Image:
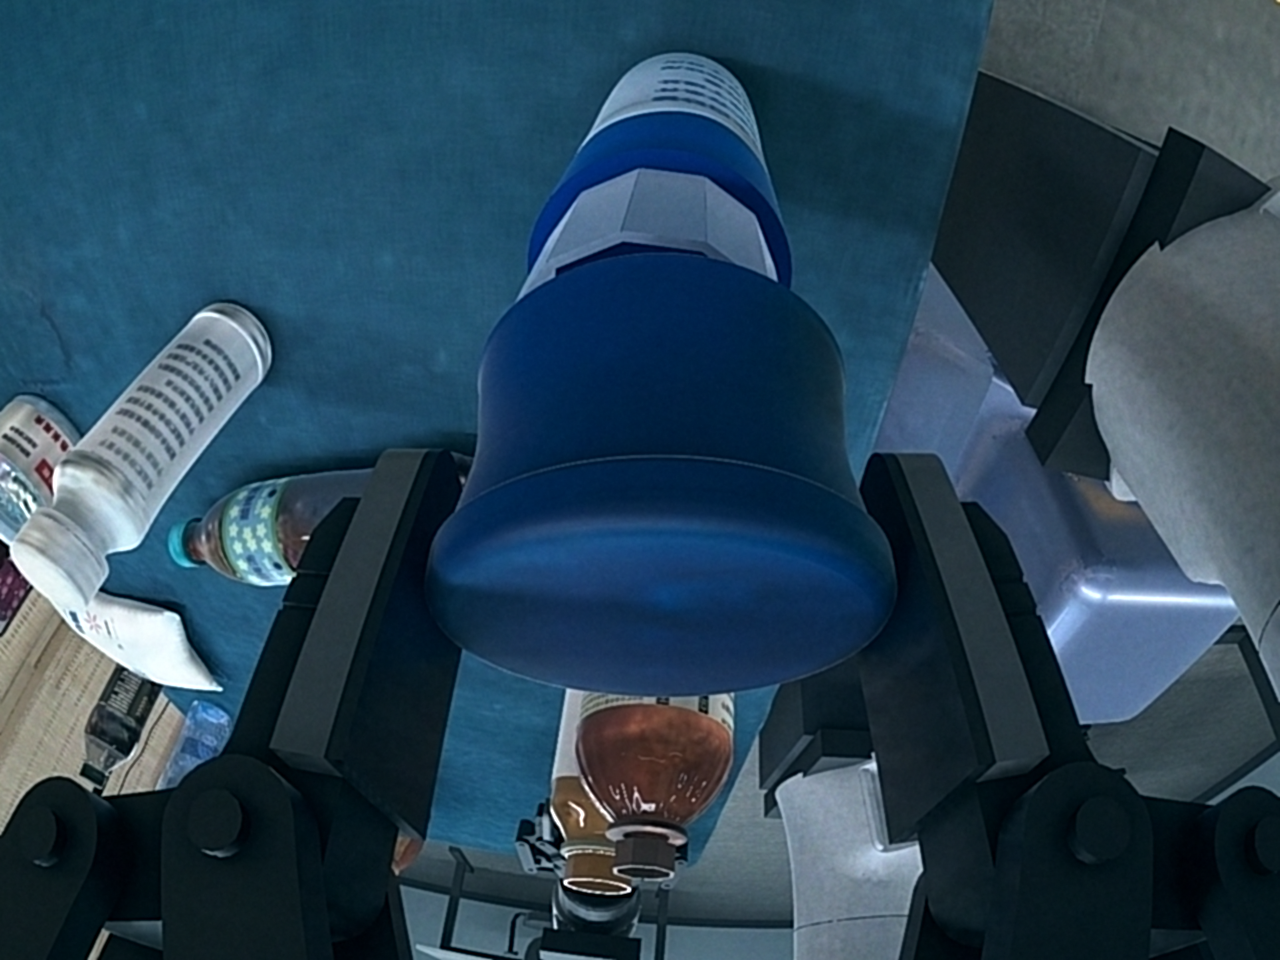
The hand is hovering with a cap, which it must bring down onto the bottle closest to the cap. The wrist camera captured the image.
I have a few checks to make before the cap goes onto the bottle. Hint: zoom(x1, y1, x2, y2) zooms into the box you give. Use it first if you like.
zoom(340, 80, 1020, 760)
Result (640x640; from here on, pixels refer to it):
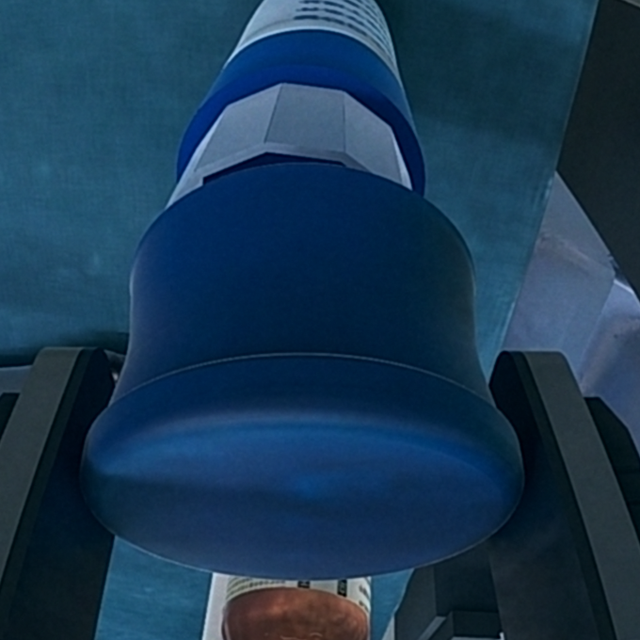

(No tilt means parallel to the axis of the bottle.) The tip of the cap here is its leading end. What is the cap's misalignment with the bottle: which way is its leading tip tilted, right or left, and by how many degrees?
Left, 4 degrees

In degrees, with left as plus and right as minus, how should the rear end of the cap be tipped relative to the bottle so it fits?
+4°

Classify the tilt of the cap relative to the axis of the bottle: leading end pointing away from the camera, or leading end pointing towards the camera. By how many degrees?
13° towards

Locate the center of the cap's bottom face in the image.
(302, 299)

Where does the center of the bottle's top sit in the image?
(288, 270)

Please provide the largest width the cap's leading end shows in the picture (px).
343

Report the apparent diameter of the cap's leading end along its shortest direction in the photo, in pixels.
232

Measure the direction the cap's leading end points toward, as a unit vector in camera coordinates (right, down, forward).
[0.02, -0.83, 0.56]

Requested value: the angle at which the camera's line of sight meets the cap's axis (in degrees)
49

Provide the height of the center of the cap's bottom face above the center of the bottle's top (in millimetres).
6.8

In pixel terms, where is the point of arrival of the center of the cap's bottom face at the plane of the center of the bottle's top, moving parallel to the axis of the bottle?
(305, 272)

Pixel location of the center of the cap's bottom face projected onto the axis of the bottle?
(284, 297)

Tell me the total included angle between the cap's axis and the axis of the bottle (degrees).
14
